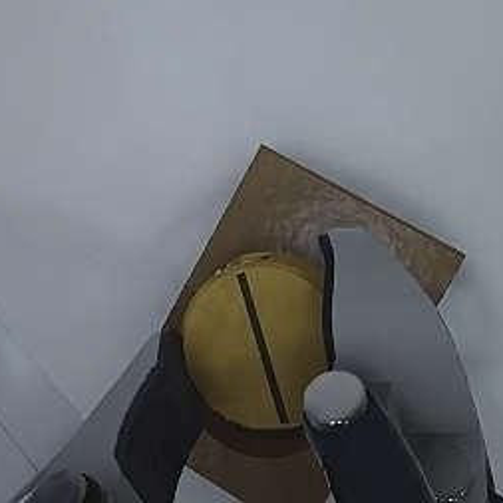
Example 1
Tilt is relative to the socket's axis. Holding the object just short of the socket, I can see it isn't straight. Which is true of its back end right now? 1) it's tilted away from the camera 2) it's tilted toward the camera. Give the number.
1
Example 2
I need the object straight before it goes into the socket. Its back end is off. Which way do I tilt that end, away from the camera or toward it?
Toward the camera.
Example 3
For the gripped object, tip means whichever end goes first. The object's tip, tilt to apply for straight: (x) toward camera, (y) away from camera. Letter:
y
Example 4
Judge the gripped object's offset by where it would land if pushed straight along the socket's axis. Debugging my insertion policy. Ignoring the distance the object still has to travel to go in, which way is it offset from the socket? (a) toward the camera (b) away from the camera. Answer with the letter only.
a
